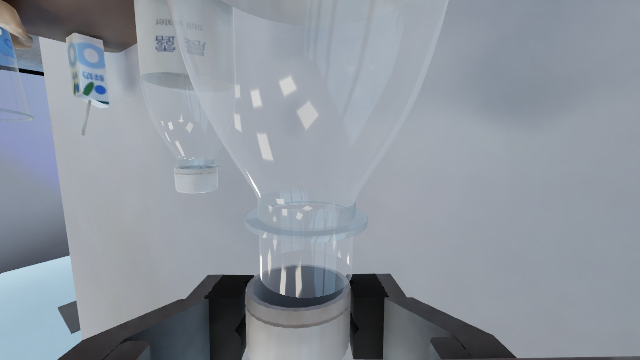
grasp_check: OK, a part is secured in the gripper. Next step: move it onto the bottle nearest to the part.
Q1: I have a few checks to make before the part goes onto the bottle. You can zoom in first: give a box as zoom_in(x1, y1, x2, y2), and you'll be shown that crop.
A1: zoom_in(120, 100, 380, 360)
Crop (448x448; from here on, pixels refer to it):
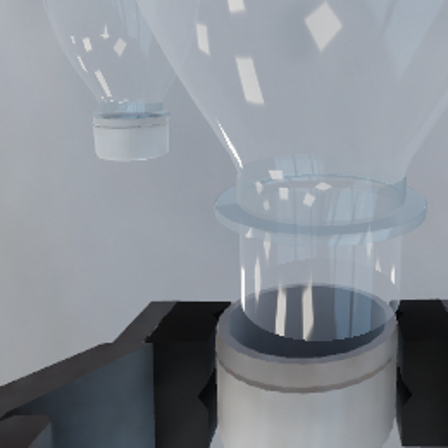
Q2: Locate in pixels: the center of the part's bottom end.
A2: (308, 315)
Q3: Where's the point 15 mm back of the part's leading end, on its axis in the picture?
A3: (308, 399)
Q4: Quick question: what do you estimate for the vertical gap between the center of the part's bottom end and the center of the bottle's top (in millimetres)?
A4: 20.5 mm
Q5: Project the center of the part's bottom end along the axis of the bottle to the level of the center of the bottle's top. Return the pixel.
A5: (309, 202)
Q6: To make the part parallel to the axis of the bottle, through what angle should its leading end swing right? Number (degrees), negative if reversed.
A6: 0
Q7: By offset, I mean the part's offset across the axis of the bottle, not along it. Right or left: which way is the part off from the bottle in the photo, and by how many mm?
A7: Left, 2.1 mm
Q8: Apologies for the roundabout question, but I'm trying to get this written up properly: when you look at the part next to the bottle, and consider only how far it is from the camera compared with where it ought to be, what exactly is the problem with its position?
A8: It's too far from the camera
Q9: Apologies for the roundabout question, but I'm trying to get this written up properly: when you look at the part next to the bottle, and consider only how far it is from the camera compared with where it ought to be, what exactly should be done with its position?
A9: Move it closer to the camera
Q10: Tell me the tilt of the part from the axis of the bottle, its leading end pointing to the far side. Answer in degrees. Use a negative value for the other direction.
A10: 7
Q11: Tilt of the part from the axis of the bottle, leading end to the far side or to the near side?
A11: far side
